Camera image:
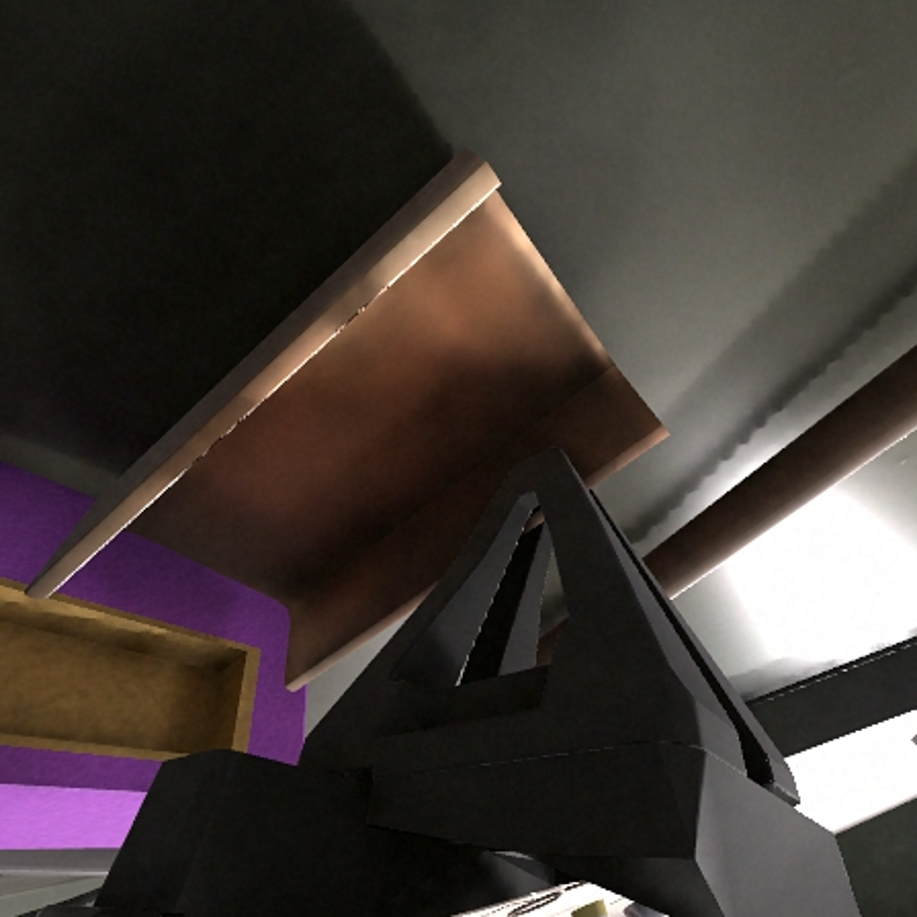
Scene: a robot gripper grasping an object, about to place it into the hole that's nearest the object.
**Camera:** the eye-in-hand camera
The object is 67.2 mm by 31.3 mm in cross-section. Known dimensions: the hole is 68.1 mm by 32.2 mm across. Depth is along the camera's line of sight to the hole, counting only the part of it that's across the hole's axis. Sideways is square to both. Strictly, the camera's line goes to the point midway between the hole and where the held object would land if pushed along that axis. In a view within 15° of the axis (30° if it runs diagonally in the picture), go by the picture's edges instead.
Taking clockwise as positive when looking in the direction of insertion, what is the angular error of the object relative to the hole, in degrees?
6°
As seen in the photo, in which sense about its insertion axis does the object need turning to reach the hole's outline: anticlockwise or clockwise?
anticlockwise
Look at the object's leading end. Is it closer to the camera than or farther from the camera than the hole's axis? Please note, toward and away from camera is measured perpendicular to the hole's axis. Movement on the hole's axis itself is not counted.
Farther
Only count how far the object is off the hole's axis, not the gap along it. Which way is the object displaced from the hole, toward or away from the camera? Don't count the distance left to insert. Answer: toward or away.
away
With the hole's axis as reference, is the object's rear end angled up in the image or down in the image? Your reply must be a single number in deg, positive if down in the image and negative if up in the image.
1
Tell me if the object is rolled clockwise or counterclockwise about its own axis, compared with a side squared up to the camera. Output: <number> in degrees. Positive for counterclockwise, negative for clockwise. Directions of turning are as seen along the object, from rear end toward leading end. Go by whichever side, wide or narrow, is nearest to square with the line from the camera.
24
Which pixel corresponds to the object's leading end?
(201, 600)
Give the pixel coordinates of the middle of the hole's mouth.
(109, 675)
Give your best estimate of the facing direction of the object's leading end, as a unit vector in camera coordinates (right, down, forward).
[-0.79, 0.57, 0.23]
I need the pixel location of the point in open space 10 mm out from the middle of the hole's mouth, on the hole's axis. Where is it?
(132, 655)
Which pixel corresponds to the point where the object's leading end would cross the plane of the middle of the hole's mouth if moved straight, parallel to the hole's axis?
(162, 633)
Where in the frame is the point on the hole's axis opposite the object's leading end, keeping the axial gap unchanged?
(151, 639)
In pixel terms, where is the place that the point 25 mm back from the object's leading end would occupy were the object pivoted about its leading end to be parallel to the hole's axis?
(260, 550)
